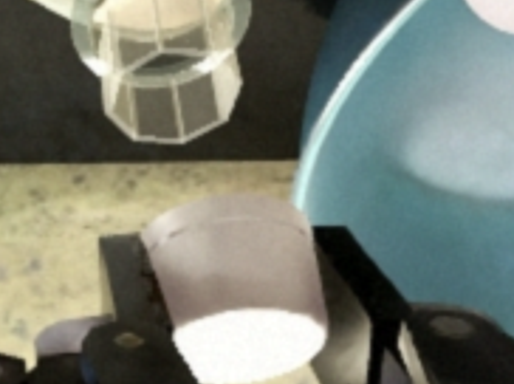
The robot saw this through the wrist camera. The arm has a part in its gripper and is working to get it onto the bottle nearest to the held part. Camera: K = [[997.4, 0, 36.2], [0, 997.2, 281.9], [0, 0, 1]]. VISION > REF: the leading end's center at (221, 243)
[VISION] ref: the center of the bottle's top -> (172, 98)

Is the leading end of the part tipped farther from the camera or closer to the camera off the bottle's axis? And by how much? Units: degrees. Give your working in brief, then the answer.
If it were straight, the part would be seen about 54° from end-on
It's seen about 58° from end-on
Its back end leans 58 - 54 = 4° farther from the camera, so its leading end points closer to the camera
=> 4° closer
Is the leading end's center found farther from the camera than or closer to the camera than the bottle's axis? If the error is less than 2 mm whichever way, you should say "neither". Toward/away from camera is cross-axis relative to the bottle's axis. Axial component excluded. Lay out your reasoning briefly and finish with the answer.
Leading end at (221, 243), bottle at (172, 98)
Gap along the axis ≈ 24.2 mm
Pushed straight on, it lands at (203, 136)
Its miss has a component of 43.7 px farther from the camera
Scale that way ≈ 3.91 px/mm
Offset = 43.7 / 3.91 = 11.2 mm
=> Farther
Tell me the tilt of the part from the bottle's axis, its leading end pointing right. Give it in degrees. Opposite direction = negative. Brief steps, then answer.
Leading end at (221, 243)
10 mm back along its center line: (230, 295)
If it were straight, that would be at (230, 292)
The difference has a component of 0.8 px left
At about 6.29 px/mm, that's 0.8 / 6.29 = 0.1 mm
Its back end leans asin(0.1 / 10) = 1° that way, so its leading end points right
=> 1
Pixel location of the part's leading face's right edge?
(311, 229)
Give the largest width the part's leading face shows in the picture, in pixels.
178
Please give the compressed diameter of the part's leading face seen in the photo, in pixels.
92
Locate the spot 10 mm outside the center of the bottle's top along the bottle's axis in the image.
(178, 140)
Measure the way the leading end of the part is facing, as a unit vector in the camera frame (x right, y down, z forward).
[-0.04, -0.86, 0.51]
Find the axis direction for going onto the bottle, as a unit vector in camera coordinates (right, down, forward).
[-0.03, -0.82, 0.57]
